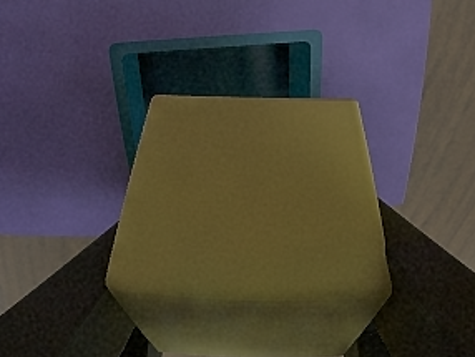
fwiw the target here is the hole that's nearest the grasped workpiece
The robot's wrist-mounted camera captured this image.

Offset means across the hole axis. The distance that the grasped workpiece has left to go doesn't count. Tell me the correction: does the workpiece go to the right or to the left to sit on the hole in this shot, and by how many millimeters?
To the left, 4 millimeters
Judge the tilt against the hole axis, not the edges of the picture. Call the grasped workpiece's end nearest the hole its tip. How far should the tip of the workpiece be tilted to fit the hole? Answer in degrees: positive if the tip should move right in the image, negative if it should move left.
-11.2°
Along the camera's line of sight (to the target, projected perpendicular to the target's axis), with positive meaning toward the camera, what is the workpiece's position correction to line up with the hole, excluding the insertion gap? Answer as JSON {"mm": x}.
{"mm": 1}
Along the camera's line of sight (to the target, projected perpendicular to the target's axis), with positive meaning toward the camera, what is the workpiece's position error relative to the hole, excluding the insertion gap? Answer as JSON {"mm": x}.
{"mm": -1}
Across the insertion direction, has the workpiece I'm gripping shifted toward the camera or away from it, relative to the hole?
It has shifted away from the camera.
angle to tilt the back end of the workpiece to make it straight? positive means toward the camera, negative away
+16.7°
